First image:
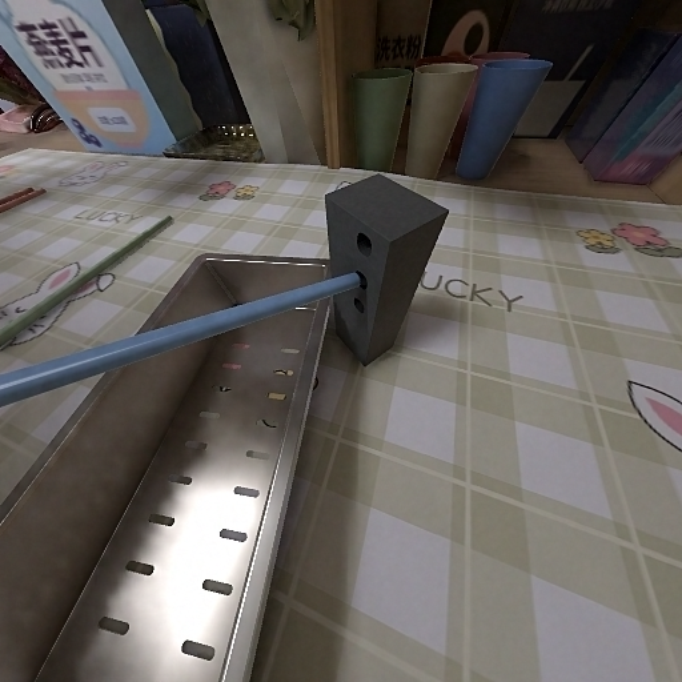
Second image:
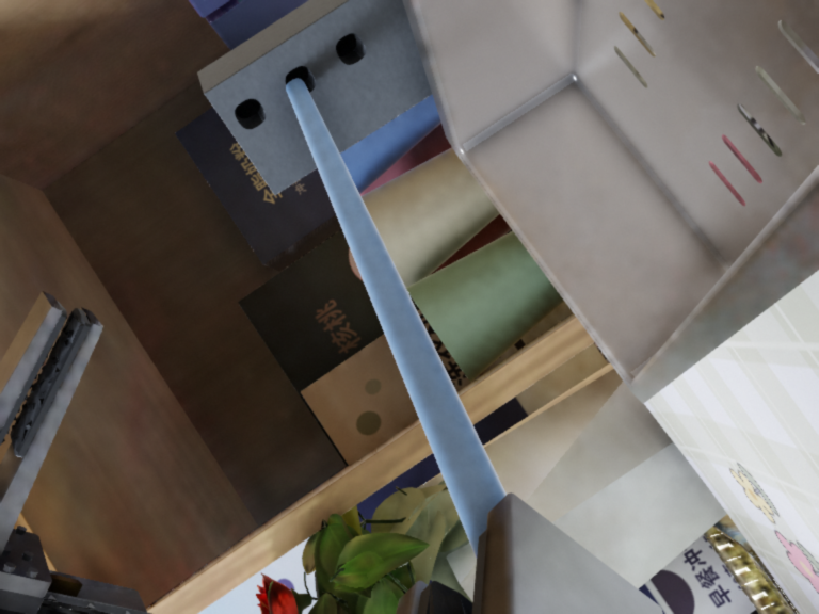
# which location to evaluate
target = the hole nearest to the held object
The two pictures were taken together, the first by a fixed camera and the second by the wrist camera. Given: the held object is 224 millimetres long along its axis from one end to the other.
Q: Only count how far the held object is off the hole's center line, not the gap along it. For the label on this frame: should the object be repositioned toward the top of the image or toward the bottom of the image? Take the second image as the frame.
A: Top
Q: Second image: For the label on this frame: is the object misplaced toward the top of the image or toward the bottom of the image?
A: Bottom
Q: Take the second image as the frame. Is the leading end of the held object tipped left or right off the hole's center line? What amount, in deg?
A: left, 1 deg
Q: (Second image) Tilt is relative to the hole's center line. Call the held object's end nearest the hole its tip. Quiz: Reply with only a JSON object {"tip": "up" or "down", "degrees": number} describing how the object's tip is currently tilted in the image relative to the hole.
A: {"tip": "up", "degrees": 11}
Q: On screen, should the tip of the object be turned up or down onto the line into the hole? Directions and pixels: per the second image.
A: down
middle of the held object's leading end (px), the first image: [358, 278]
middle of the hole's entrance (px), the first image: [361, 280]
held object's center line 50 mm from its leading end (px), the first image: [217, 323]
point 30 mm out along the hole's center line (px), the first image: [293, 319]
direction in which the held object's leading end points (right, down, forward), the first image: [0.89, -0.36, 0.28]
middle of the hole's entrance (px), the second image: [300, 81]
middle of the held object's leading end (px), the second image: [295, 86]
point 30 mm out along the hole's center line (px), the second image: [323, 111]
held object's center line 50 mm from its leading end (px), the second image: [340, 186]
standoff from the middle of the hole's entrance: 1.6 mm
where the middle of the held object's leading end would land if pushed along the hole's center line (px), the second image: [294, 85]
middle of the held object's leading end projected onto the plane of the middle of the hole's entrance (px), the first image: [361, 277]
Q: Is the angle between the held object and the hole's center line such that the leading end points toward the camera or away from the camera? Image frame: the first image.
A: toward
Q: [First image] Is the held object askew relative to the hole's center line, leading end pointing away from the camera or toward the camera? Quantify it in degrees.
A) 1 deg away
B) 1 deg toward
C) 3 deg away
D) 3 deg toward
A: D
